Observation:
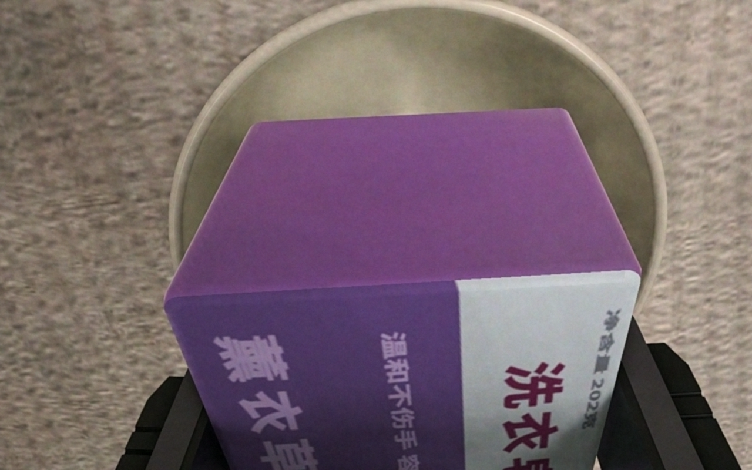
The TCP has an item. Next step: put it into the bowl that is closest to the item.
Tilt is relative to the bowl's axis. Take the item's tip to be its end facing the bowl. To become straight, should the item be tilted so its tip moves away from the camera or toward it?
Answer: It should be tilted so its tip moves away from the camera.
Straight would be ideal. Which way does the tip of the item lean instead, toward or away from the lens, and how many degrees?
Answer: Toward the lens, 12°
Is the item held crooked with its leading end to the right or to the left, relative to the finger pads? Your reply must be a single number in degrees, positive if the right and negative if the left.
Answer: -2
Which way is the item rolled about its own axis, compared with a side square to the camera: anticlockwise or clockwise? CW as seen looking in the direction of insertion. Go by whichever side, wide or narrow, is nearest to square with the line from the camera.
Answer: clockwise
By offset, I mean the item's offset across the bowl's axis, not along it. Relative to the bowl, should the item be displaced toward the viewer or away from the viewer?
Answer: Away from the viewer
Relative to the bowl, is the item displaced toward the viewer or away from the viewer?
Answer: Toward the viewer
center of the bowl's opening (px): (417, 256)
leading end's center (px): (415, 255)
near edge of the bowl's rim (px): (383, 9)
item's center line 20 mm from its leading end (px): (425, 321)
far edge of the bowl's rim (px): (442, 434)
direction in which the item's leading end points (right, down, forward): [-0.04, -0.61, 0.79]
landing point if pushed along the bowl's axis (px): (411, 226)
